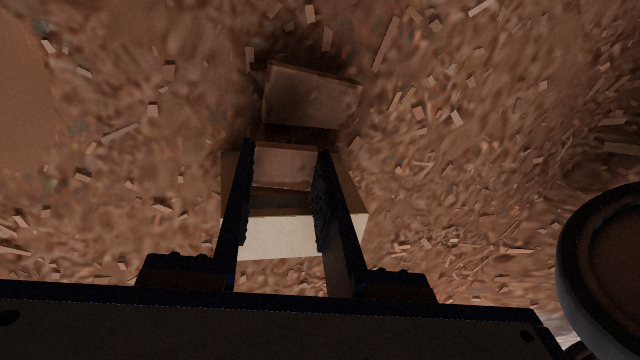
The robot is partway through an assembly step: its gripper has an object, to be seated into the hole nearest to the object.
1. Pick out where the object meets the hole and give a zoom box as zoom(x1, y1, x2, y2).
zoom(220, 70, 370, 220)
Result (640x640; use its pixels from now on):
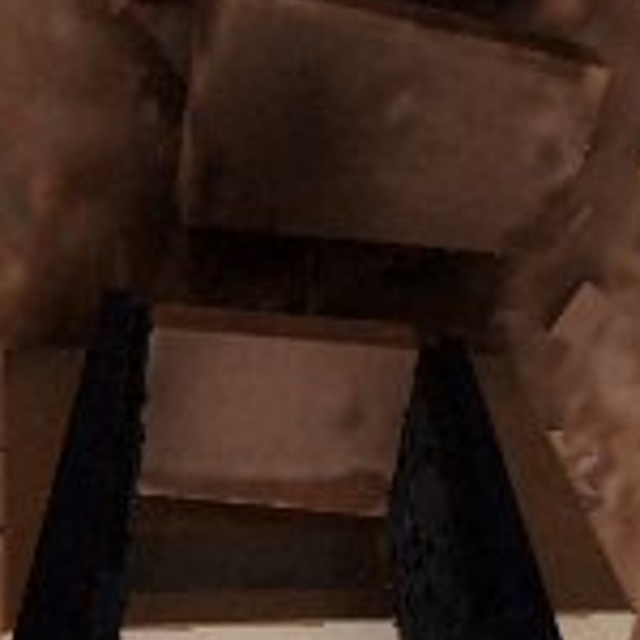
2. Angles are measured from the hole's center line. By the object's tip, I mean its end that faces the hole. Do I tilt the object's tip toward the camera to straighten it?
No.
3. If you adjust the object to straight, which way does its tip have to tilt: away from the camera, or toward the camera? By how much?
Away from the camera, 9 degrees
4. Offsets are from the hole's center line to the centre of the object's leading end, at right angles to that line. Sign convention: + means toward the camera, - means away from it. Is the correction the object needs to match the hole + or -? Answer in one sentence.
The correction is +.
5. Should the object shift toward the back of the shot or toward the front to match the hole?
Toward the front
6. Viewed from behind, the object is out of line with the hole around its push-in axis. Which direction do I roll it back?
Counterclockwise
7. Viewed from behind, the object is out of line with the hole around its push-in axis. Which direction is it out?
Clockwise
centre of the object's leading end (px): x=258, y=494
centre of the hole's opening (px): x=249, y=560
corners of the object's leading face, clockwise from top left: x=133, y=470, x=381, y=488, x=386, y=517, x=128, y=499
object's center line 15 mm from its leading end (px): x=268, y=388
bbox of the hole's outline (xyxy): [101, 530, 397, 594]
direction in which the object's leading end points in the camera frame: [-0.13, 0.89, 0.44]
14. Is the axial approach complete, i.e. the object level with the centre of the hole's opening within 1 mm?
no
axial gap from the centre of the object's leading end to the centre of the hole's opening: 9.4 mm
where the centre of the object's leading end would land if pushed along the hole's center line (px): x=252, y=550
